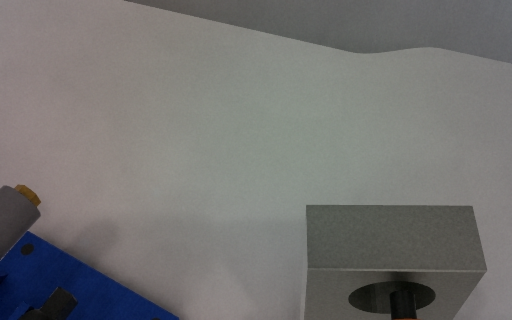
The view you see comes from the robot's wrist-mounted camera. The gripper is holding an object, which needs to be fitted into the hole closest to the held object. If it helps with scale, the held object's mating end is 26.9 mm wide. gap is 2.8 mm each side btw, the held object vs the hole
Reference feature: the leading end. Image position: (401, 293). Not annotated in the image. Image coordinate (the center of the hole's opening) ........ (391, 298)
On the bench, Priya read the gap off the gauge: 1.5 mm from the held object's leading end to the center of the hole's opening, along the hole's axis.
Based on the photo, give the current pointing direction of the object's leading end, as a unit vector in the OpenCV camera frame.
[0.05, -0.83, 0.55]
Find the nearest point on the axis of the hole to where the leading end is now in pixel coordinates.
(391, 302)
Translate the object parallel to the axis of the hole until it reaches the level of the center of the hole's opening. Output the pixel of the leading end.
(401, 289)
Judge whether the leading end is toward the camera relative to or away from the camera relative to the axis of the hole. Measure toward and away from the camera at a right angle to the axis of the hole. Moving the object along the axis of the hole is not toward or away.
toward
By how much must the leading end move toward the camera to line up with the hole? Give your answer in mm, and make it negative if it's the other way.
-7.7
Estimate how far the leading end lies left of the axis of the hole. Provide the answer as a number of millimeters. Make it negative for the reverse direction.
-3.9
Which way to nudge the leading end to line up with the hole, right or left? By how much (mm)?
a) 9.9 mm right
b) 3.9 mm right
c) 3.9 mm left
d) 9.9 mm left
c
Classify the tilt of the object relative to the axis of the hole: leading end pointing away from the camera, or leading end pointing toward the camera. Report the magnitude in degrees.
toward, 2 degrees
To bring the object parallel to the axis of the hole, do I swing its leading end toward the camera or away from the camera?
away
